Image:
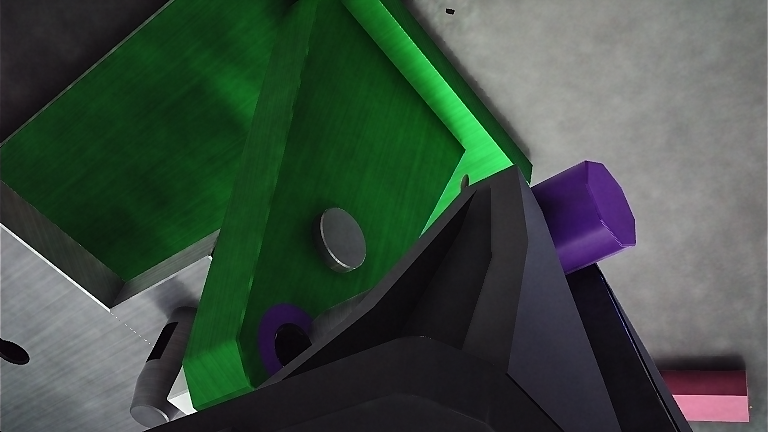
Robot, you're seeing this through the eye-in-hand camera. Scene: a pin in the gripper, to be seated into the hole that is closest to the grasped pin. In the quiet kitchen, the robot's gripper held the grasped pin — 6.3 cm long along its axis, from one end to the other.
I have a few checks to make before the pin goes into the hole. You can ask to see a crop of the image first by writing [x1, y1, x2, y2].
[240, 290, 350, 400]
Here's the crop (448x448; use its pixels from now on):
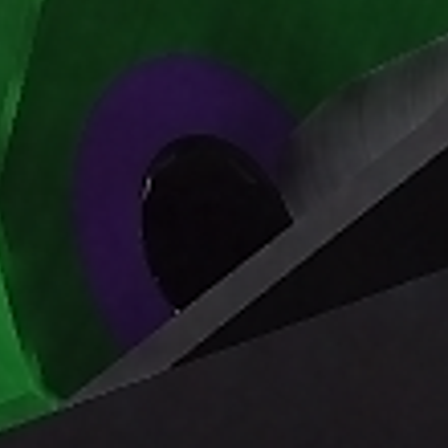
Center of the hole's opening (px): (219, 241)
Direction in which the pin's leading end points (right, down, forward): [-0.75, 0.40, 0.54]
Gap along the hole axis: 2.6 mm
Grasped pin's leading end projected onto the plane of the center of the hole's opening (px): (279, 207)

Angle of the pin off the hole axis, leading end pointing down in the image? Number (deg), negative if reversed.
0

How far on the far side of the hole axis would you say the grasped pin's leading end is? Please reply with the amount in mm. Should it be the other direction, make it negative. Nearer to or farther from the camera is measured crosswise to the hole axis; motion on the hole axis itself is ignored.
4.7

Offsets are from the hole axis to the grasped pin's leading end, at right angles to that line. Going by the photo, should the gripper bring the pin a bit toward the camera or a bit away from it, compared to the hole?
A bit toward the camera, 4.7 mm.
